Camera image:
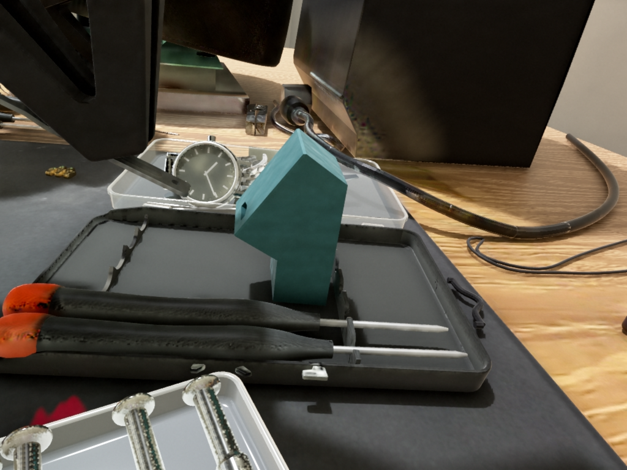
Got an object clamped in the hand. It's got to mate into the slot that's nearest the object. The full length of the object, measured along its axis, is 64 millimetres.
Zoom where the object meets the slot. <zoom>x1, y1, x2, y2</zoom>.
<zoom>90, 120, 300, 330</zoom>
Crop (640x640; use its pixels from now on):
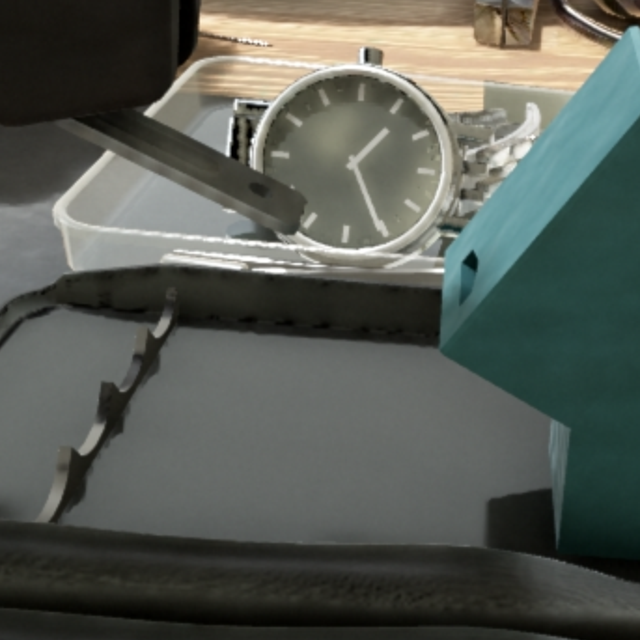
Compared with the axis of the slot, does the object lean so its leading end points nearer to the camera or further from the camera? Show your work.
If it were straight, the object would be seen about 81° from end-on
It's seen about 85° from end-on
Its tail end leans 85 - 81 = 4° further from the camera, so its leading end points nearer to the camera
So: Nearer
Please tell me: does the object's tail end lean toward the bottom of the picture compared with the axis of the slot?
Yes
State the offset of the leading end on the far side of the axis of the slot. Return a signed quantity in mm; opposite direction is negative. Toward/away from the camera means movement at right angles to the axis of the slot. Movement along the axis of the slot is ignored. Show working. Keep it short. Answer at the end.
Leading end at (301, 217), slot at (469, 273)
Gap along the axis ≈ 14.9 mm
Pushed straight in, it lands at (438, 299)
Its miss has a component of 12.4 px further from the camera
Scale that way ≈ 2.93 px/mm
Offset = 12.4 / 2.93 = 4.2 mm
So: +4.2
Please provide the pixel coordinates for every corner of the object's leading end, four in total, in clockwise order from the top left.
(309, 195), (299, 229), (293, 239), (304, 205)
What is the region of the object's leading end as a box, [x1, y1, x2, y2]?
[293, 195, 309, 239]
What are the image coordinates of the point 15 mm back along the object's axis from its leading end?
(138, 137)
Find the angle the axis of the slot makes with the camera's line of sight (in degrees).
74 deg
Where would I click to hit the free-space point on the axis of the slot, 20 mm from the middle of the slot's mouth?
(277, 154)
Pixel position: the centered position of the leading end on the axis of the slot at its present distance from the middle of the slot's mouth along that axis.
(330, 186)
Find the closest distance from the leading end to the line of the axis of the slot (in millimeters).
5.6 mm
